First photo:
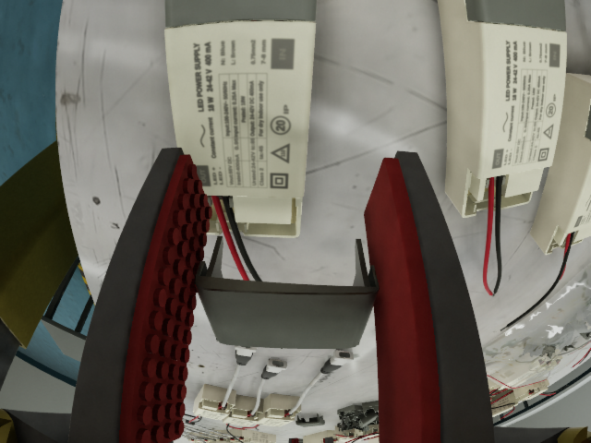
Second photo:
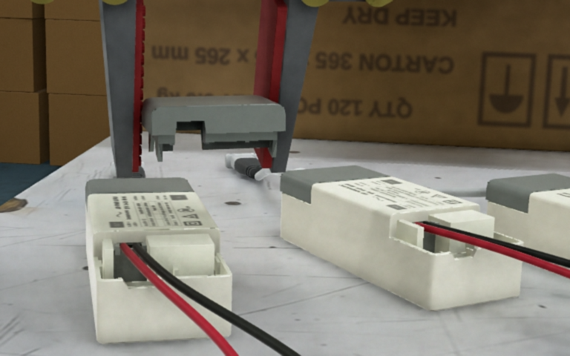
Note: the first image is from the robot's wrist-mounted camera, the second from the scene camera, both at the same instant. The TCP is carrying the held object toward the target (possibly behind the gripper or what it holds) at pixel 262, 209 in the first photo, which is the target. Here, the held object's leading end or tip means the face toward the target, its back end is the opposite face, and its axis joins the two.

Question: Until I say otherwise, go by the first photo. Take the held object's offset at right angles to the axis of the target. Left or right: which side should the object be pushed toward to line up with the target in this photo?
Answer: left
